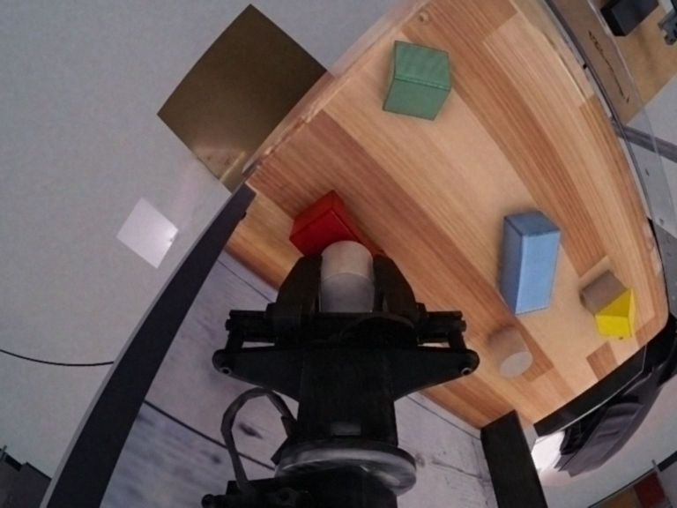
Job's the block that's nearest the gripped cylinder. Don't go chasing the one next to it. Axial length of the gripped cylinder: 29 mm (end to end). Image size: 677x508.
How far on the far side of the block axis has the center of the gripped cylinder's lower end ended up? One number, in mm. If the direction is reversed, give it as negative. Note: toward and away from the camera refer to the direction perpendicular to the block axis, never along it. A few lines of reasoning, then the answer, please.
Leading end at (346, 263), block at (344, 264)
Gap along the axis ≈ 3.2 mm
Pushed straight on, it lands at (346, 260)
Its miss has a component of 3.7 px towards the camera
Scale that way ≈ 1.59 px/mm
Offset = 3.7 / 1.59 = 2.3 mm
Final answer: -2.3

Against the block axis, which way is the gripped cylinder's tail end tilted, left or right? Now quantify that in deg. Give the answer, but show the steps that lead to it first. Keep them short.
Leading end at (346, 263)
20 mm back along its center line: (346, 286)
If it were straight, that would be at (346, 285)
The difference has a component of 0.3 px left
At about 2.09 px/mm, that's 0.3 / 2.09 = 0.1 mm
Its tail end leans asin(0.1 / 20) = 0° that way
Final answer: 0°
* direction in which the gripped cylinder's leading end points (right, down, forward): [0.02, -0.51, 0.86]
